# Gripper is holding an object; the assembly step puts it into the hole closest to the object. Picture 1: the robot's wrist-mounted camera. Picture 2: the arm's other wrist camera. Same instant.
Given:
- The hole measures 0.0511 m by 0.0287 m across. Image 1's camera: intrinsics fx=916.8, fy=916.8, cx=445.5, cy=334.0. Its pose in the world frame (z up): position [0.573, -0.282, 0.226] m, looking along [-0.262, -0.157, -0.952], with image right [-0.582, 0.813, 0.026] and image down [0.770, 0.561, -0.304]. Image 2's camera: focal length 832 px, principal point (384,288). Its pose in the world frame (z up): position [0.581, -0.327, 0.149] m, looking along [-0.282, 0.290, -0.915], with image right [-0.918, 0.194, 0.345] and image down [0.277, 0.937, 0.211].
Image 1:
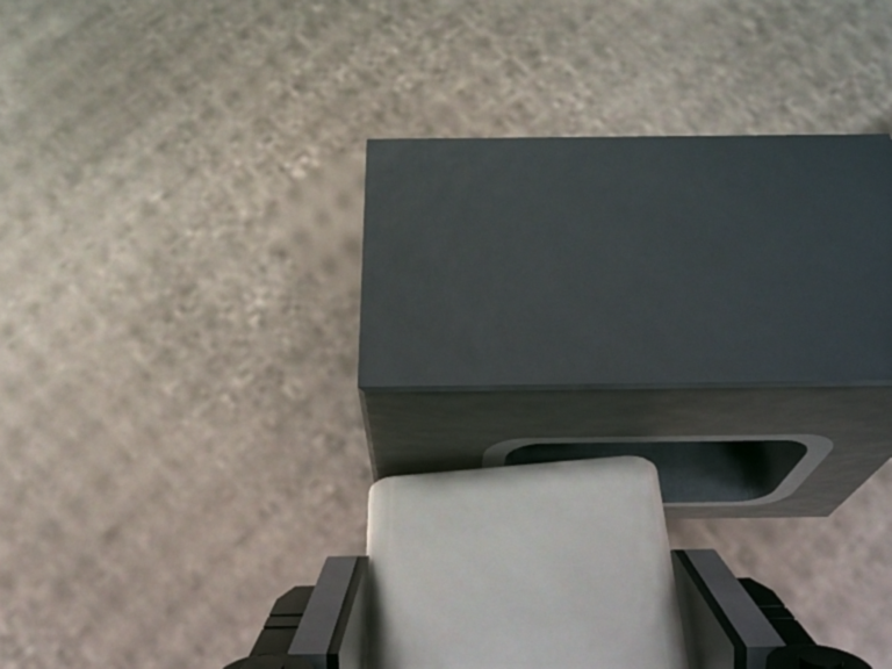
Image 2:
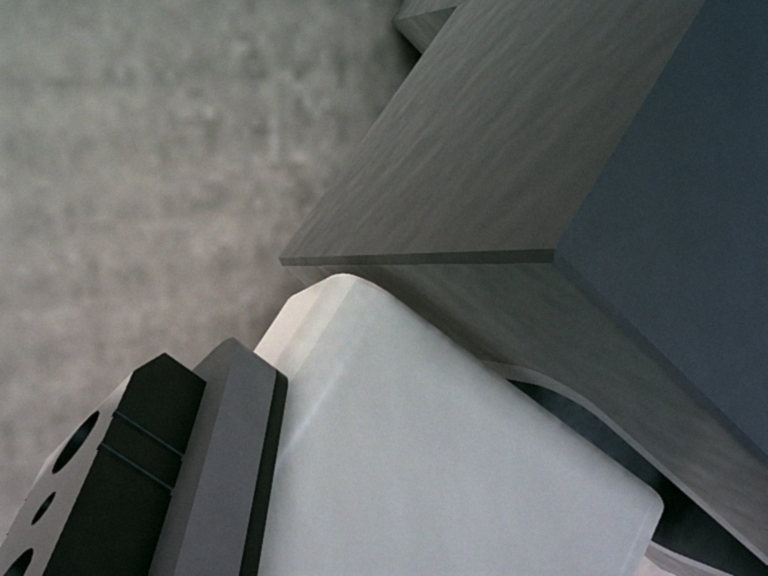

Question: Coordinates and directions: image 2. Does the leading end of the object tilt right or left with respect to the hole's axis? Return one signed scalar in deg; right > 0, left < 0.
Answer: -3
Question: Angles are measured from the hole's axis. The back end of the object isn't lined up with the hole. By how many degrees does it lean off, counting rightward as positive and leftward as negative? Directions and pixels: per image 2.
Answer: +3°
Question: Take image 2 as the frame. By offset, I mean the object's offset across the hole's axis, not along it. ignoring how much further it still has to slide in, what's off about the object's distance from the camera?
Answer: it's too close
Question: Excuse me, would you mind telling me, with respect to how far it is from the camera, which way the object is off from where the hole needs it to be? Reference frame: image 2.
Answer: Too near the camera
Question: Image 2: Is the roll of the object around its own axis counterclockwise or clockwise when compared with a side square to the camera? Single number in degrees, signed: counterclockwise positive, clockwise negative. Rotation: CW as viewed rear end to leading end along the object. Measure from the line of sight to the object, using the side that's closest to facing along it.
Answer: -24
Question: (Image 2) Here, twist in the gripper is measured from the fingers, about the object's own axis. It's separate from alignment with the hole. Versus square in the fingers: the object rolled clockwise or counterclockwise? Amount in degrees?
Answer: Counterclockwise, 8°
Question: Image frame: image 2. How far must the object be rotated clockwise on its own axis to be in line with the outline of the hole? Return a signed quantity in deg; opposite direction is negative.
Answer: +10
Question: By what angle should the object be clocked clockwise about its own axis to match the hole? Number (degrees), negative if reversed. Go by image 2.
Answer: +10
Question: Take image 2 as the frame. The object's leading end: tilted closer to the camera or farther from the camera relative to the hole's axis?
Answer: Farther
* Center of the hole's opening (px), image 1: (646,474)
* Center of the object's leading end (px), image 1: (515,499)
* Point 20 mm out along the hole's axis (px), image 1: (661,587)
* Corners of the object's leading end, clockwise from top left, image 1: (362,477), (656,450), (654,519), (395,539)
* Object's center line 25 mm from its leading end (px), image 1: (523,638)
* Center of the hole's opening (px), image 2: (617,482)
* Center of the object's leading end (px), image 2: (471,397)
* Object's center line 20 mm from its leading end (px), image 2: (392,541)
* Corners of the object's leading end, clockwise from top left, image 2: (281,298), (352,261), (686,510), (554,493)
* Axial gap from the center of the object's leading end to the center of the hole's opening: 2.4 mm
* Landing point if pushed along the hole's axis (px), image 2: (480,381)
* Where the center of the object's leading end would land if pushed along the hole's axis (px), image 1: (514,486)
